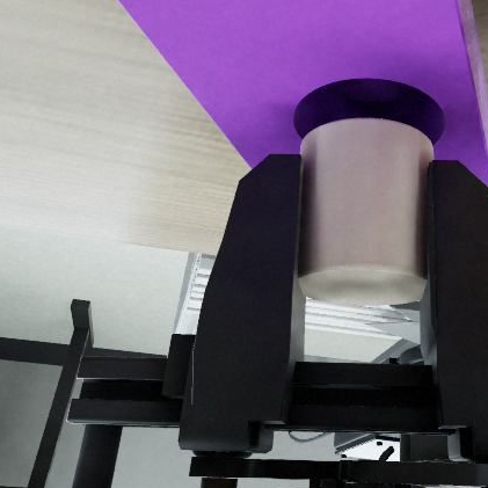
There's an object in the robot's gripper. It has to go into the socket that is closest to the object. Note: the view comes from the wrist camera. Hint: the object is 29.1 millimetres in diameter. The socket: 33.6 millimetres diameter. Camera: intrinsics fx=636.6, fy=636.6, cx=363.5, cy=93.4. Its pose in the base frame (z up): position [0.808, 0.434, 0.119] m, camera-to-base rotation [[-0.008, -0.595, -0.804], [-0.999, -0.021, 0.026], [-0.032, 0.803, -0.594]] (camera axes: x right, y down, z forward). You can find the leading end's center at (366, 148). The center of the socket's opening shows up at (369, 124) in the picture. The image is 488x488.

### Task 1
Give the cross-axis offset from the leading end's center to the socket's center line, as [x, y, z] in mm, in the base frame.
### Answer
[1.9, -0.3, 0.0]

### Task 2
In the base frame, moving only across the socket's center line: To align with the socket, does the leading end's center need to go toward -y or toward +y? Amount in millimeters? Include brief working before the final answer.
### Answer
Move to the right ≈ 0.3 mm, along [-0.02, -1.00, 0.00]
Move further from the camera ≈ -1.9 mm, along [-1.00, 0.02, 0.00]
y: 0.3 × -1.0 + -1.9 × 0.02 = -0.3 mm
=> -y, 0.3 mm

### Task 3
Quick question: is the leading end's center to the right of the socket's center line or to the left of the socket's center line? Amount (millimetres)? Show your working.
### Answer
Leading end at (366, 148), socket at (369, 124)
Gap along the axis ≈ 4.9 mm
Pushed straight in, it lands at (367, 129)
Its miss has a component of 1.3 px to the left
Scale that way ≈ 4.48 px/mm
Offset = 1.3 / 4.48 = 0.3 mm
=> Left, 0.3 mm

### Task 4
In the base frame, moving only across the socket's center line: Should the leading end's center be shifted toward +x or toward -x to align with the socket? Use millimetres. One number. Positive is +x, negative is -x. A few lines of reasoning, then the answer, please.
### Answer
Move to the right ≈ 0.3 mm, along [-0.02, -1.00, 0.00]
Move further from the camera ≈ -1.9 mm, along [-1.00, 0.02, 0.00]
x: 0.3 × -0.02 + -1.9 × -1.0 = 1.9 mm
=> 1.9

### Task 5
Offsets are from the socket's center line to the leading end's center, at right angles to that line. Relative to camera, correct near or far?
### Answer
Near

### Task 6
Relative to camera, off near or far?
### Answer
Far

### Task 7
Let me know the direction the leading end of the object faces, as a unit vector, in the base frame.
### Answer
[0.09, 0.01, -1.00]

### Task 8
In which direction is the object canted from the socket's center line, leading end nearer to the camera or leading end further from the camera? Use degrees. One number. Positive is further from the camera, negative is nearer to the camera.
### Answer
-5

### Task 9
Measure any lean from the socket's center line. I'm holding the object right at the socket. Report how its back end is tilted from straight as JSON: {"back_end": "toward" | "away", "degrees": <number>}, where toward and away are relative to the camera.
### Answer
{"back_end": "away", "degrees": 5}

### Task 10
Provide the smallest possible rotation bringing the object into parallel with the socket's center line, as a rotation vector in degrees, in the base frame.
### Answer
[0, 5, 0]
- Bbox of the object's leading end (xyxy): [300, 115, 433, 174]
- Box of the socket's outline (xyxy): [293, 78, 445, 163]
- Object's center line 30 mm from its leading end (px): (363, 286)
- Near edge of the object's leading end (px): (368, 115)
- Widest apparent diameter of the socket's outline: 152 px
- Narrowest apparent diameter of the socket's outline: 85 px
